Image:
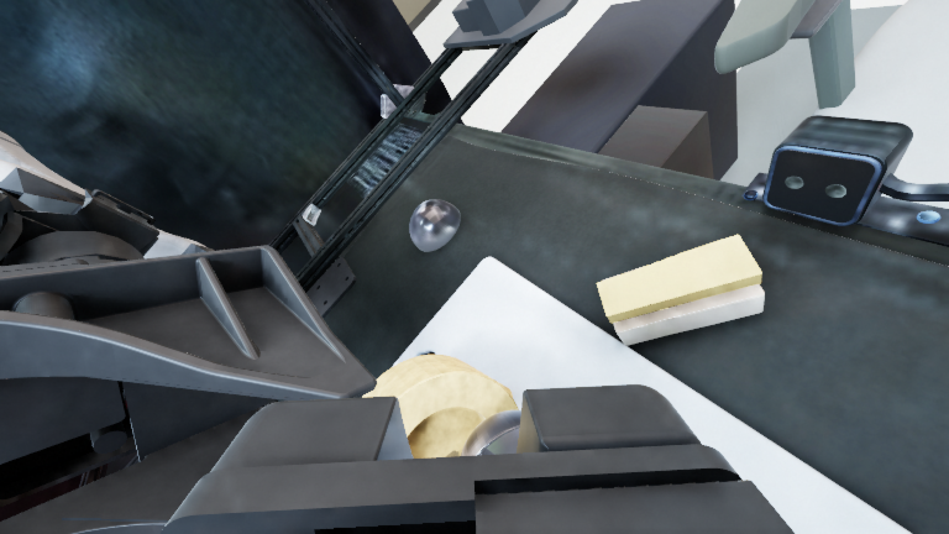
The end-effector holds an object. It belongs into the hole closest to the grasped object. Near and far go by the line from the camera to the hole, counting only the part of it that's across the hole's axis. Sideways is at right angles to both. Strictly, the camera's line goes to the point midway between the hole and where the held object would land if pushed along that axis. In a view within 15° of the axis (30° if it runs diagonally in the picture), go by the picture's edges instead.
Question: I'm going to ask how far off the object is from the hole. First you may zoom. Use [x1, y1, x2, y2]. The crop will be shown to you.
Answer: [360, 204, 690, 534]
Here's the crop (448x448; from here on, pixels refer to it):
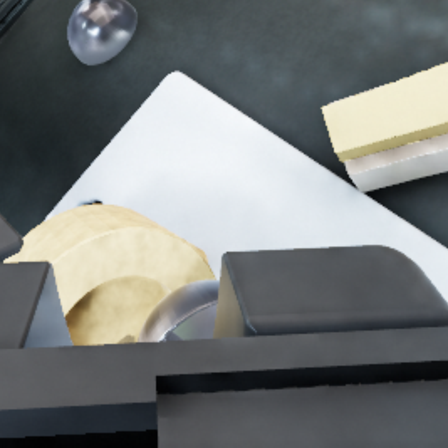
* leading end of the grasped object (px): [185, 311]
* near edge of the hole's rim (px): [75, 302]
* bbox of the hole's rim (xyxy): [47, 275, 188, 428]
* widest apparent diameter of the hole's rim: 163 px
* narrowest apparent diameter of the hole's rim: 128 px
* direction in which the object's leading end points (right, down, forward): [-0.33, -0.26, 0.91]
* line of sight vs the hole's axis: 36 degrees
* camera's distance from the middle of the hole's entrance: 19.2 cm
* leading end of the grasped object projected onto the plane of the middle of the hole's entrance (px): [169, 297]
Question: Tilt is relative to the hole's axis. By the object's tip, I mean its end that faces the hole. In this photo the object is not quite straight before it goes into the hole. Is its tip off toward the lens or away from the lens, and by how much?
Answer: Toward the lens, 7°
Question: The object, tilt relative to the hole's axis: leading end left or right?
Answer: right
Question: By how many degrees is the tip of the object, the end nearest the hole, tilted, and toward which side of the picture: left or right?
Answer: 14° to the right
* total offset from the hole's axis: 24 mm
